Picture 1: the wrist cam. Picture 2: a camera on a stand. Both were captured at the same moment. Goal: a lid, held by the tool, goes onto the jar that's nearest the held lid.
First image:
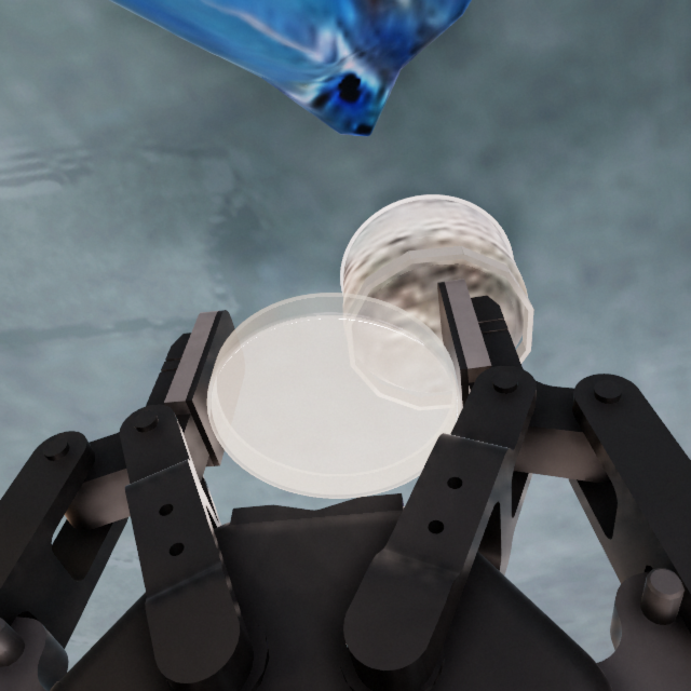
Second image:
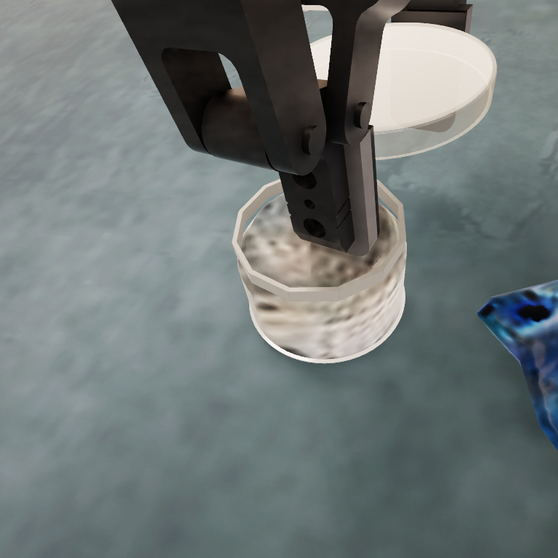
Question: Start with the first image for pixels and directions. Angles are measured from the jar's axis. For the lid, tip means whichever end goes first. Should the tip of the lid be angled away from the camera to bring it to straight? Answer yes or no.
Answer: yes

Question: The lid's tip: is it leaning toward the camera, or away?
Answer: toward

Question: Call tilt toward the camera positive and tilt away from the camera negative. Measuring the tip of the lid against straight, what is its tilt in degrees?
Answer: +3°

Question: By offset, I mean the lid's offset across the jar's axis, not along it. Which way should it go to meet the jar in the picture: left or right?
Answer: Right

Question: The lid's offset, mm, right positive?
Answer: -28 mm

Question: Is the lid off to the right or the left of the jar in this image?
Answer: The left

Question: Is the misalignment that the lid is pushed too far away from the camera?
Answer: No

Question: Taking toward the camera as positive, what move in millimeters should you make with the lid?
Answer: -5 mm

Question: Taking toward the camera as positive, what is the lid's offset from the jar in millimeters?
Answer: 5 mm
